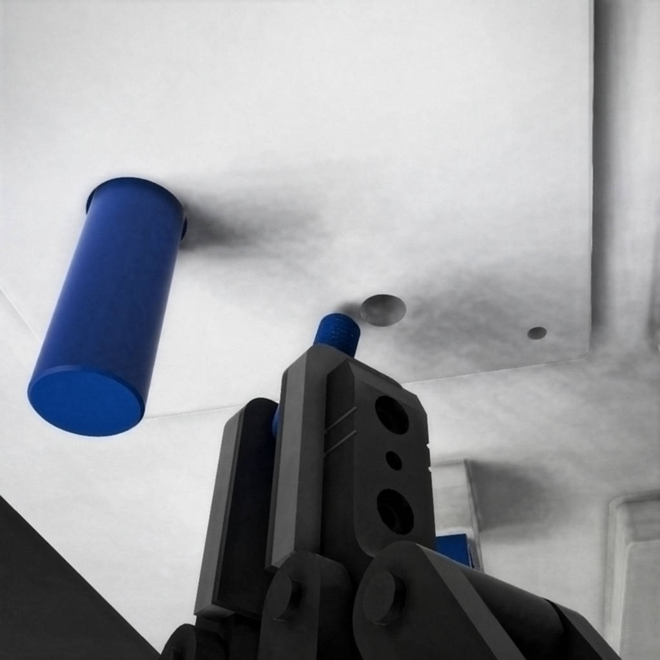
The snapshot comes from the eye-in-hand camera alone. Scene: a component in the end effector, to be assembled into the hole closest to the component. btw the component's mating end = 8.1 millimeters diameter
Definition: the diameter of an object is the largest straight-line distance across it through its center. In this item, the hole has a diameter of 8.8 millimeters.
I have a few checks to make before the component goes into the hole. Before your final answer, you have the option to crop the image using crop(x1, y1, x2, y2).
crop(250, 210, 480, 440)
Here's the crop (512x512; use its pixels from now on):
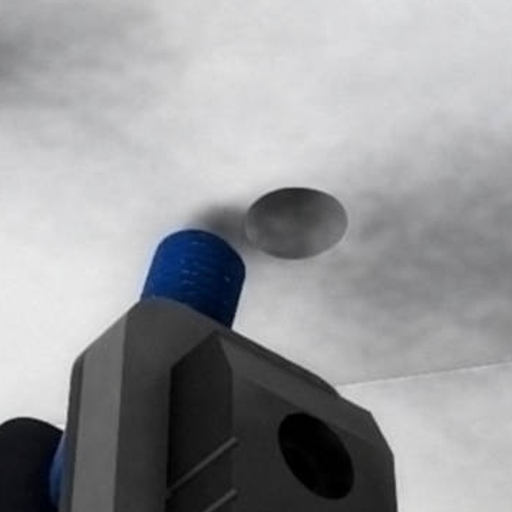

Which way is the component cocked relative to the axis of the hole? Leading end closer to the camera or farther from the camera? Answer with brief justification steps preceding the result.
Leading end at (200, 264)
10 mm back along its center line: (177, 340)
If it were straight, that would be at (200, 353)
The difference has a component of 10.8 px closer to the camera
At about 7.94 px/mm, that's 10.8 / 7.94 = 1.4 mm
Its rear end leans asin(1.4 / 10) = 8° that way, so its leading end points farther from the camera
=> farther

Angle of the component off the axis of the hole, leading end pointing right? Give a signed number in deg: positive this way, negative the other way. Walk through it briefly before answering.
Leading end at (200, 264)
10 mm back along its center line: (177, 340)
If it were straight, that would be at (200, 353)
The difference has a component of 21.7 px left
At about 12.21 px/mm, that's 21.7 / 12.21 = 1.8 mm
Its rear end leans asin(1.8 / 10) = 10° that way, so its leading end points right
=> 10

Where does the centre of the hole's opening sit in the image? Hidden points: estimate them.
(296, 224)

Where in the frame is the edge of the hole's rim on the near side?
(296, 188)

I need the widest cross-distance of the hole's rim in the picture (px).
102

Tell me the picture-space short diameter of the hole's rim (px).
70

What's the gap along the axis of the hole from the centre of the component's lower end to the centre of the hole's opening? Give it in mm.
4.7 mm

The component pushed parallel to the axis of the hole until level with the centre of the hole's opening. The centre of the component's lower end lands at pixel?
(200, 224)

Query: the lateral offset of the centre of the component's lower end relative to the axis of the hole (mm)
8.4
